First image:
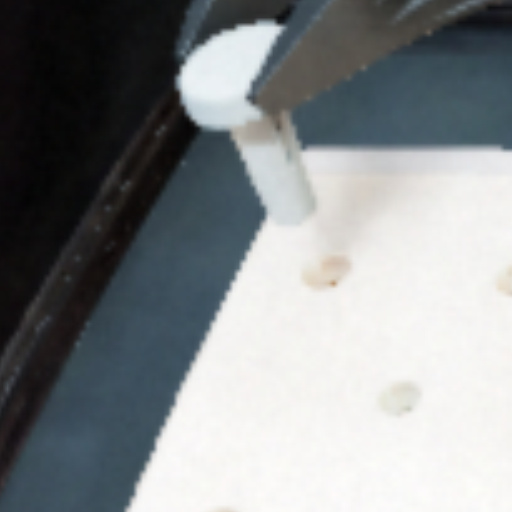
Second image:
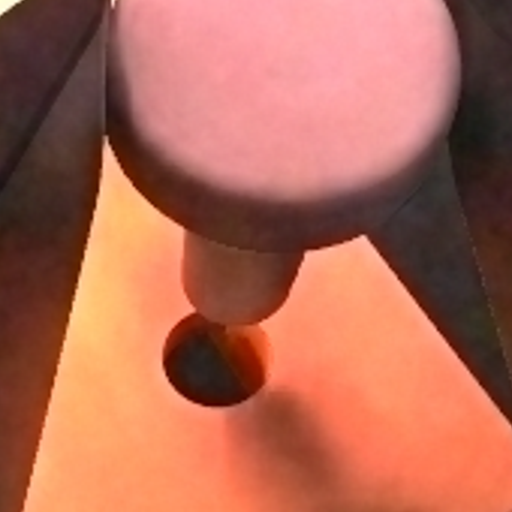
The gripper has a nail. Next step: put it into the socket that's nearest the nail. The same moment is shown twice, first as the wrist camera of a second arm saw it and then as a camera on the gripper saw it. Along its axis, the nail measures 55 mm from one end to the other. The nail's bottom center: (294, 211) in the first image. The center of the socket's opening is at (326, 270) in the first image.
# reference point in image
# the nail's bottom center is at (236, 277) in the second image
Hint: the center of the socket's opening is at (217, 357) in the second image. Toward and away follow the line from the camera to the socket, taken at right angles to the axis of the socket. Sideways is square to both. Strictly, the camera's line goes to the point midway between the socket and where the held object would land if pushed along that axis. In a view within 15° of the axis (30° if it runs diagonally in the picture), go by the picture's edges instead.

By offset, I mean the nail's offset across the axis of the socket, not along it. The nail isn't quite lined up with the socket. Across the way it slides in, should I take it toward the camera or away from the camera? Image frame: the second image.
toward
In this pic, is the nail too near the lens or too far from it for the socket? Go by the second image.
Too far
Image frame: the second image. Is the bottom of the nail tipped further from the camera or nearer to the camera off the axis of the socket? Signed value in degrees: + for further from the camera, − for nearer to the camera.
-1
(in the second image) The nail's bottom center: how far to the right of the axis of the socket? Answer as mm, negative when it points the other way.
0
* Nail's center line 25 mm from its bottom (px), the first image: (268, 145)
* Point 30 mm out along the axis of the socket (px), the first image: (299, 195)
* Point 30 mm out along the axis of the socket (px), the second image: (232, 286)
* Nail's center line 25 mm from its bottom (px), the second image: (255, 191)
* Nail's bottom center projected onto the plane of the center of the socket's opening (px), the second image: (223, 338)
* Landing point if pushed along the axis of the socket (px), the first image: (317, 275)
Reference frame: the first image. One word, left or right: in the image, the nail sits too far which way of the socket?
left
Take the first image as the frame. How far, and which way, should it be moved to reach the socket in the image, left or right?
3 mm right
